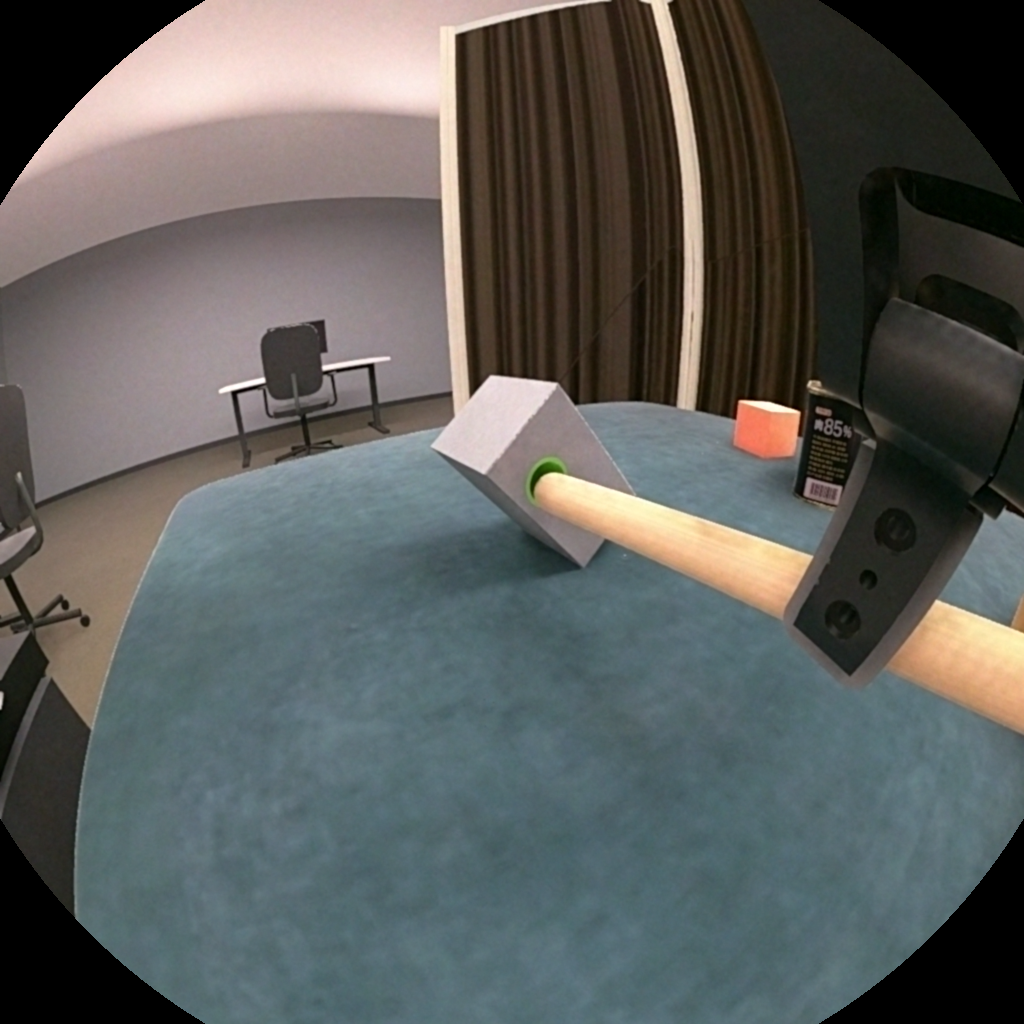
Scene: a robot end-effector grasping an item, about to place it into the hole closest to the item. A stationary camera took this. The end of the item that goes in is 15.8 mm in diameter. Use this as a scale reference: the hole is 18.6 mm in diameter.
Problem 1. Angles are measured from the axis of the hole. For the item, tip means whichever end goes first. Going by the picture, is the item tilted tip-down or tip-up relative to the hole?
tip-down
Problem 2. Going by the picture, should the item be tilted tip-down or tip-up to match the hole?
tip-up
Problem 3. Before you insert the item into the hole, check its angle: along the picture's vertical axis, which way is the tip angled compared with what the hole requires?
Down
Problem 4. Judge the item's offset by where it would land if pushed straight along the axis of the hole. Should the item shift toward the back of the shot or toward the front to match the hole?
Toward the back
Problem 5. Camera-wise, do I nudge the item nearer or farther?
farther
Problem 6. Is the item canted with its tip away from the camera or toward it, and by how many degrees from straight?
Tip away from the camera, 9.9°
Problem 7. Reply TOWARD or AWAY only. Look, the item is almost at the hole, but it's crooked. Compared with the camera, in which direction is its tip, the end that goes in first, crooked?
AWAY
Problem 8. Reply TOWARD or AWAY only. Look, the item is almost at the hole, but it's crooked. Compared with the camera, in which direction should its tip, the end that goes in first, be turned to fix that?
TOWARD
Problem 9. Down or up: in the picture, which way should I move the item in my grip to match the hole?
up
